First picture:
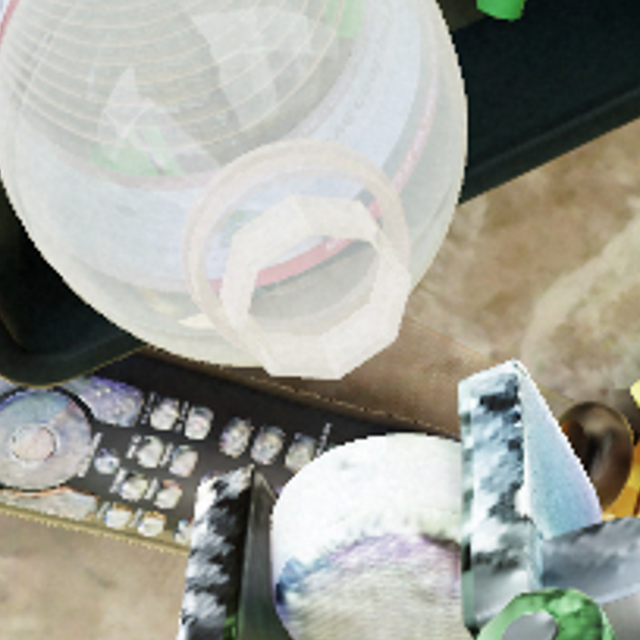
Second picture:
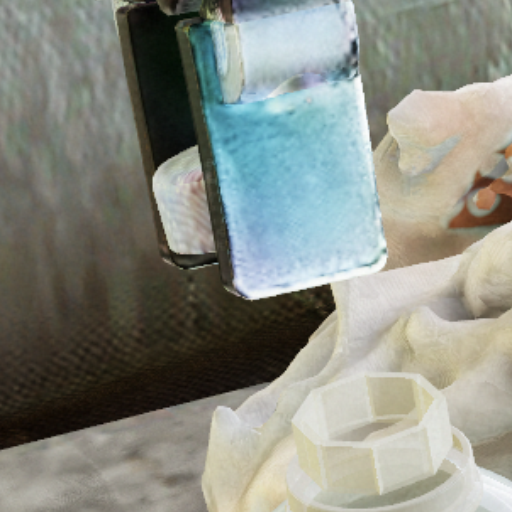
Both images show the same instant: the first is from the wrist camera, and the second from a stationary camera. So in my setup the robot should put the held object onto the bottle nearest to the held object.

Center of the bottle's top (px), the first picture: [323, 303]
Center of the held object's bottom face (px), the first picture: [400, 525]
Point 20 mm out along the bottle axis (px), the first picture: [367, 395]
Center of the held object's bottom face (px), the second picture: [265, 220]
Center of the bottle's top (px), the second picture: [368, 408]
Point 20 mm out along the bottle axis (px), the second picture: [345, 284]
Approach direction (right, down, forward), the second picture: [0.17, 0.86, 0.47]
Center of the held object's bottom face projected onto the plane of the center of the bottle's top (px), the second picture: [302, 416]
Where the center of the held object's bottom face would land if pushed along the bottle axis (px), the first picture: [328, 370]
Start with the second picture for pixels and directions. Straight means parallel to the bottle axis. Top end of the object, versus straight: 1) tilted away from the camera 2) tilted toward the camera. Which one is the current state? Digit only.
1
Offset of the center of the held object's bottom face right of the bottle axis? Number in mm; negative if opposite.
-9.2
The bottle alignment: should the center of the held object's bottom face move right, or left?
Right
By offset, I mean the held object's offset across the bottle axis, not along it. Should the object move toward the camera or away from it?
toward
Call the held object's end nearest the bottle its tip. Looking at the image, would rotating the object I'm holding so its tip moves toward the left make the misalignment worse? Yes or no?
No
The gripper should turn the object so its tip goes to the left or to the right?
So the tip goes to the left.
